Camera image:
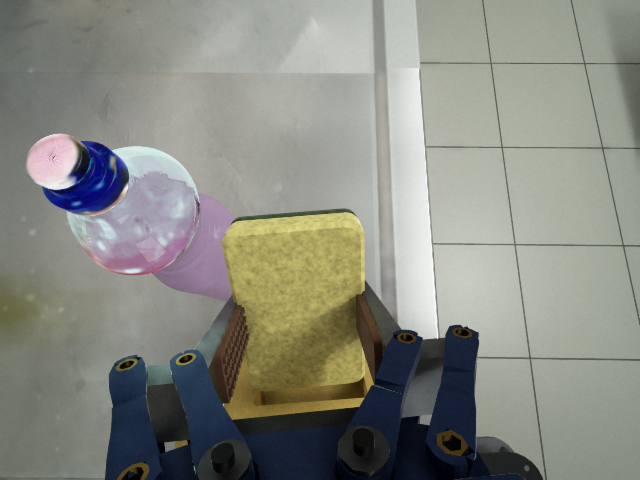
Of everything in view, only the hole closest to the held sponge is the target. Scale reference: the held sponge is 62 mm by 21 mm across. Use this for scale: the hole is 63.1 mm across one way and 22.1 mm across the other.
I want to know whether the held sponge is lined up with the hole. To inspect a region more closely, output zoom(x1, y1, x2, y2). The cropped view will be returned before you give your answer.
zoom(170, 130, 460, 420)
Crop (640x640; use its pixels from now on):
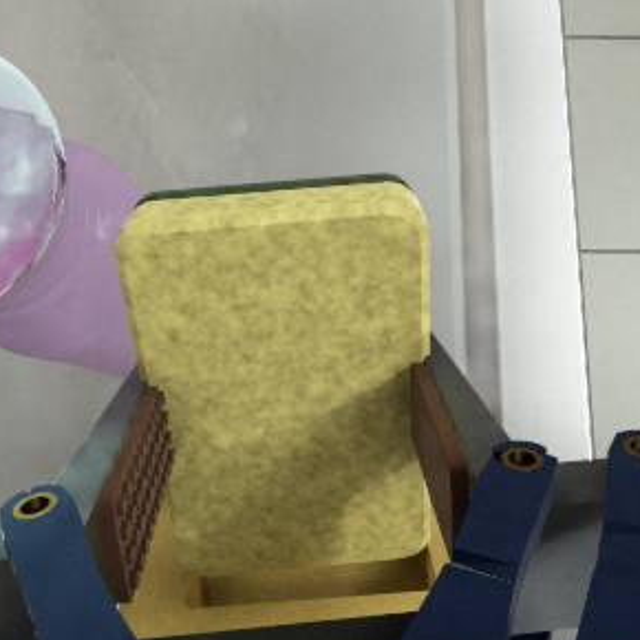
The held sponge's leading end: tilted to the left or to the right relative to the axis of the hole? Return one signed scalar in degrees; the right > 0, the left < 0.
+1
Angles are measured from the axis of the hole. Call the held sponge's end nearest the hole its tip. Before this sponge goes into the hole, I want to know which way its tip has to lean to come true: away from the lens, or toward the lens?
Toward the lens
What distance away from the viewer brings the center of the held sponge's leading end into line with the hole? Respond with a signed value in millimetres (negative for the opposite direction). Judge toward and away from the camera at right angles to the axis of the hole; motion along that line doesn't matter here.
-2
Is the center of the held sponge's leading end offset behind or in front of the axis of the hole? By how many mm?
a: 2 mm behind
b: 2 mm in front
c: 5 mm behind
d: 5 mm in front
a
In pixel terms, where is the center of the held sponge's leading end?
[306, 539]
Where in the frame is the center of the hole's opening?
[311, 569]
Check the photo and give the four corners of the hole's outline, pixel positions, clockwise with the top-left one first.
[197, 551], [425, 533], [439, 589], [182, 609]
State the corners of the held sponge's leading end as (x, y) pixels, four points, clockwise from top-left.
[202, 520], [407, 500], [421, 560], [193, 583]
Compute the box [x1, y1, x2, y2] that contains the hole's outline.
[182, 533, 439, 609]
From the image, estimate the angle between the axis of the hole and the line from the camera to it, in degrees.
53°
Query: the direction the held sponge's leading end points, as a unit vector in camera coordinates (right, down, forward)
[0.06, 0.91, 0.41]
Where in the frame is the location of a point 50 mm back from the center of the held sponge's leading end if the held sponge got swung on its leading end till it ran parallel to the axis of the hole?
[291, 360]
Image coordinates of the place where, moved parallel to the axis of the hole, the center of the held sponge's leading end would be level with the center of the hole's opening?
[308, 563]
